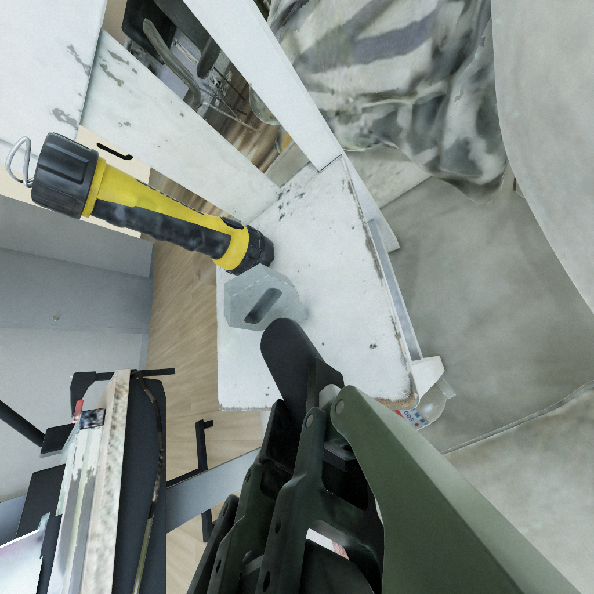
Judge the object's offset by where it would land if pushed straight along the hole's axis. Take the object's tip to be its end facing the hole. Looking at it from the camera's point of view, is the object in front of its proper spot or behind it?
behind
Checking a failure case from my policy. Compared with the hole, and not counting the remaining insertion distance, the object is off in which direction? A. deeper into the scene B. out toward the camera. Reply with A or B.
A
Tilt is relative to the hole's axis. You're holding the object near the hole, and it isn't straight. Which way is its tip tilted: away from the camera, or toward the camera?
toward
